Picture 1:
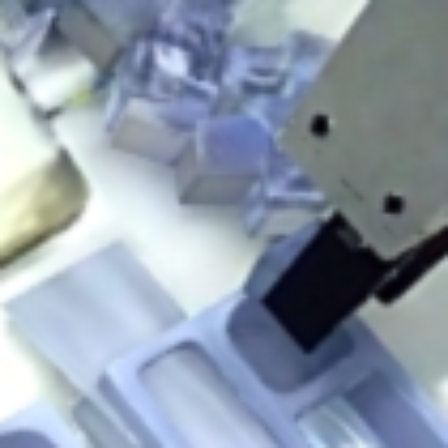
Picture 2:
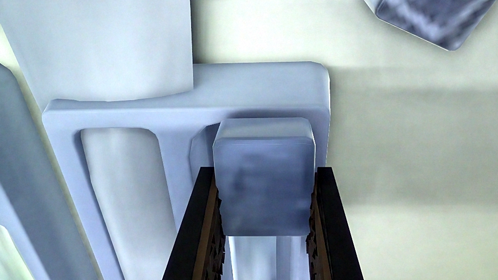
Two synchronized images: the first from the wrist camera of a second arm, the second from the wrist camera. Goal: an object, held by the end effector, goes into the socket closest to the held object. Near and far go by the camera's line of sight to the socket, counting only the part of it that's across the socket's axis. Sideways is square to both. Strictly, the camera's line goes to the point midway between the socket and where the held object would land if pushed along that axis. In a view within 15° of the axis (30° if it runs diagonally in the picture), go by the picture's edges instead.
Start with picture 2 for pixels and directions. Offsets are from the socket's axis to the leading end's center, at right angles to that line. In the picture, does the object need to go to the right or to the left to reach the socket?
It needs to go to the left.
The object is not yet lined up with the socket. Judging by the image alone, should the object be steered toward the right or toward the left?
Toward the left
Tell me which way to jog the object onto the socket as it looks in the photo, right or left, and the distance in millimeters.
Left, 6 millimeters
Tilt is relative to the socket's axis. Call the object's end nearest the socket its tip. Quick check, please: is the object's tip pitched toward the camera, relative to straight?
No
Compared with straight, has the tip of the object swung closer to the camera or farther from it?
farther
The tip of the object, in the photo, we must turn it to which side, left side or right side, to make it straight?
left
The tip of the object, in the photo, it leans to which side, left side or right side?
right
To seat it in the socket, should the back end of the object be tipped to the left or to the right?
right
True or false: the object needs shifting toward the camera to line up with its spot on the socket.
False
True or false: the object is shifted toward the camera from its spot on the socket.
True
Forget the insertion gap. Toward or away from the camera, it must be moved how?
Away from the camera
